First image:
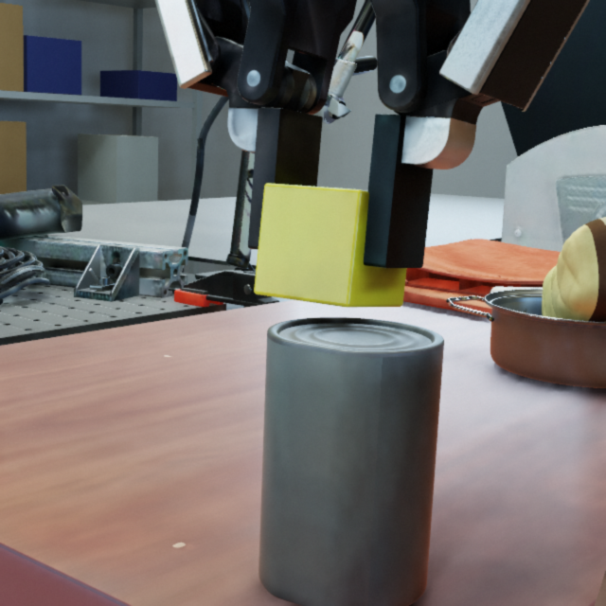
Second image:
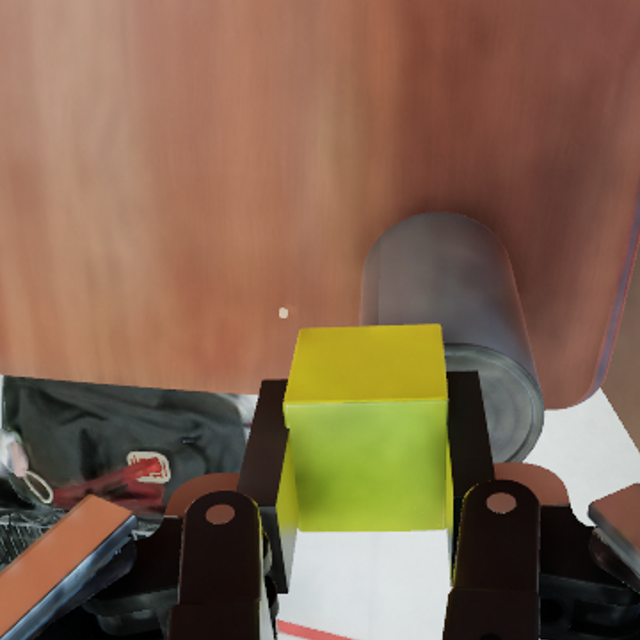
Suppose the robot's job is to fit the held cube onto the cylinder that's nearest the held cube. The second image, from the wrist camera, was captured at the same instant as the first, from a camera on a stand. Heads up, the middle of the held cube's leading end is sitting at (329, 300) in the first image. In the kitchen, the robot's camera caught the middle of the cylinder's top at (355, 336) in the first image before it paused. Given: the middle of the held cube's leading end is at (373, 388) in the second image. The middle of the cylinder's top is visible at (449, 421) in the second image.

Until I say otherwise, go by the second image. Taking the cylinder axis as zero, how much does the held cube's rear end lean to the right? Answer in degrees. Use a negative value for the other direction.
0

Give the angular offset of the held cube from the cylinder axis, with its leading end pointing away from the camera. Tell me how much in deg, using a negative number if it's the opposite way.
7

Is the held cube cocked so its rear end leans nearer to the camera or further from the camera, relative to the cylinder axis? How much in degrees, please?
7 degrees nearer

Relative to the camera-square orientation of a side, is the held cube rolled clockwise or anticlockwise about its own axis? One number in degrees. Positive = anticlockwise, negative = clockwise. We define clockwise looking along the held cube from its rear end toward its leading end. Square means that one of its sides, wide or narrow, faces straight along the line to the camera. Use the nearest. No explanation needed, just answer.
5

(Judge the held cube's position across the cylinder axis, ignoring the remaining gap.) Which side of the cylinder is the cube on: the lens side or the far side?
the lens side

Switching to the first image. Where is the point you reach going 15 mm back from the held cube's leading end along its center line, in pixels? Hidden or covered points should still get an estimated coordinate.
(335, 244)

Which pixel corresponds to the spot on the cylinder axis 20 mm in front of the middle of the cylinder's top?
(359, 255)

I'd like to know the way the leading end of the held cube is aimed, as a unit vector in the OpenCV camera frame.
[-0.10, 0.99, 0.07]

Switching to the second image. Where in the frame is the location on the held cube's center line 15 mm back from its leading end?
(371, 428)

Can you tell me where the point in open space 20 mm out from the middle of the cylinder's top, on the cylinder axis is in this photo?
(454, 484)

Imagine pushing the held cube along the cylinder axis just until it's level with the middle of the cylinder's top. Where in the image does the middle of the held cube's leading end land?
(373, 373)

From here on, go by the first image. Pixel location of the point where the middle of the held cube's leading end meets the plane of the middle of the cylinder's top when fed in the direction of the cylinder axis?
(328, 319)

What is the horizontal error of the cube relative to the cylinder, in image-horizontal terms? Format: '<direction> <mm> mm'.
left 7.0 mm
